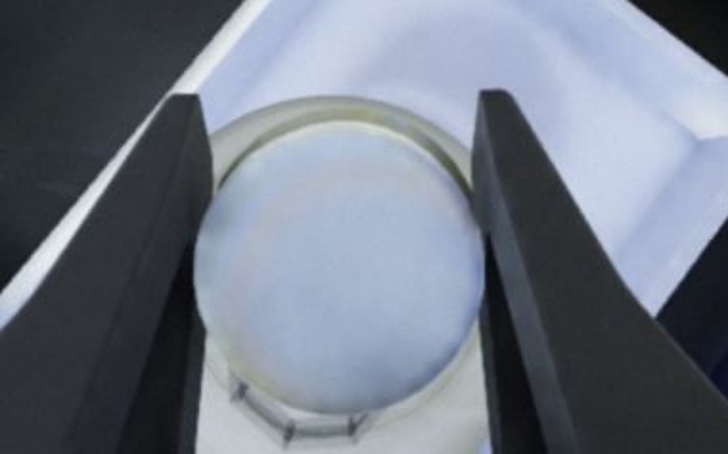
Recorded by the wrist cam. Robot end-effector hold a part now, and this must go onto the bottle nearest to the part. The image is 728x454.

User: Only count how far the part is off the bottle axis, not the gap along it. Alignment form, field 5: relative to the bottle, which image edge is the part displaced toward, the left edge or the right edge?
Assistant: Right edge
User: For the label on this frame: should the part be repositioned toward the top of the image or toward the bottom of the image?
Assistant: Bottom
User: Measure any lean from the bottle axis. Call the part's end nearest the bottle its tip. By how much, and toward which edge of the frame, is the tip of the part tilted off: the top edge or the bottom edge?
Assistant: 6.0° toward the top edge
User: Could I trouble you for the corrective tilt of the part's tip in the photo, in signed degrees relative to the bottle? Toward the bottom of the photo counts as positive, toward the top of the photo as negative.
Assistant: +6.0°
